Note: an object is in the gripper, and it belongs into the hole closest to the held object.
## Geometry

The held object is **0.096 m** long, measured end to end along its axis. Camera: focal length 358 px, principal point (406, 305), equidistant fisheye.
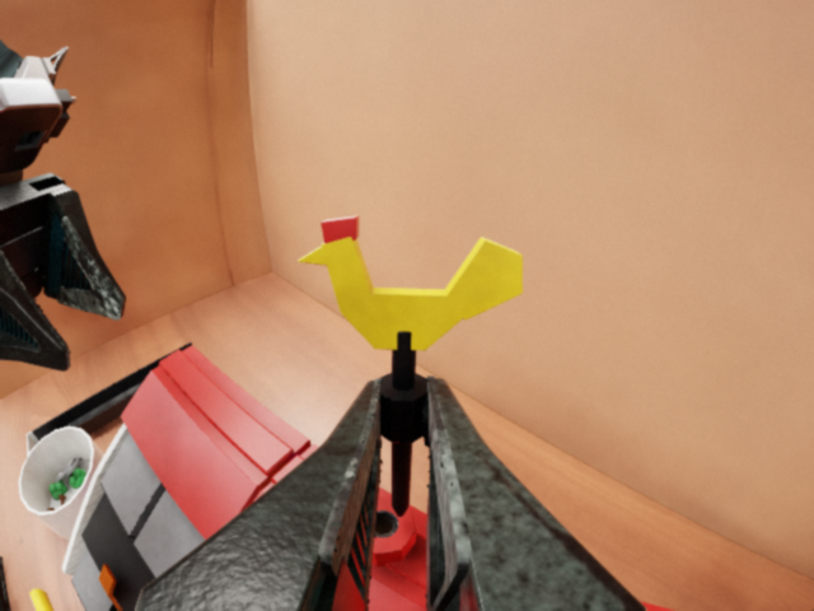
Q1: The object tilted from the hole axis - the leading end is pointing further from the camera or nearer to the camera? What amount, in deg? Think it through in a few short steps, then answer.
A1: Leading end at (400, 514)
50 mm back along its center line: (403, 397)
If it were straight, that would be at (400, 429)
The difference has a component of 35.5 px further from the camera
At about 3.03 px/mm, that's 35.5 / 3.03 = 11.7 mm
Its tail end leans asin(11.7 / 50) = 14° that way, so its leading end points nearer to the camera
Answer: nearer, 14°
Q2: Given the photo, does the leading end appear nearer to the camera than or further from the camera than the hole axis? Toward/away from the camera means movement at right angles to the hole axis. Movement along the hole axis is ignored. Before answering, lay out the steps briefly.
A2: Leading end at (400, 514), hole at (382, 523)
Gap along the axis ≈ 3.7 mm
Pushed straight in, it lands at (400, 518)
Its miss has a component of 4.7 px further from the camera
Scale that way ≈ 2.49 px/mm
Offset = 4.7 / 2.49 = 1.9 mm
Answer: further
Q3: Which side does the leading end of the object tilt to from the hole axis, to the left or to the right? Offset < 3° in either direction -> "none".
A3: none
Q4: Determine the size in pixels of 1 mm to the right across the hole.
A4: 2.9
